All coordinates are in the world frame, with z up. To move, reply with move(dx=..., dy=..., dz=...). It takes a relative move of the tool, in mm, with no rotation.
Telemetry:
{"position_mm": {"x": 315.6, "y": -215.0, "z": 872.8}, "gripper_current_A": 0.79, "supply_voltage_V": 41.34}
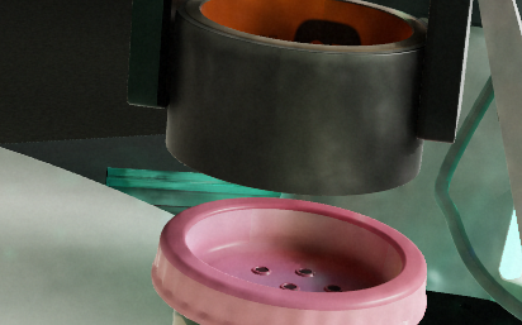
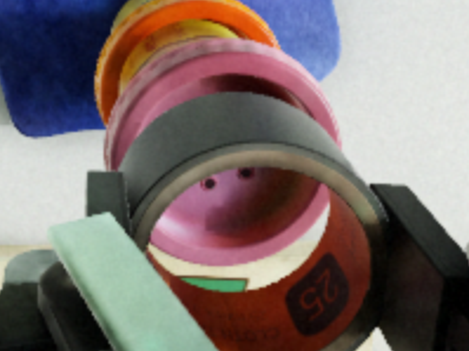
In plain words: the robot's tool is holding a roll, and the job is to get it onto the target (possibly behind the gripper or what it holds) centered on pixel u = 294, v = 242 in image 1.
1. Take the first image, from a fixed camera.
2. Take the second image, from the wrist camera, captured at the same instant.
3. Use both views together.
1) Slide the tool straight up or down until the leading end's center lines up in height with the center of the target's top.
move(dx=0.0, dy=0.0, dz=-17.4)
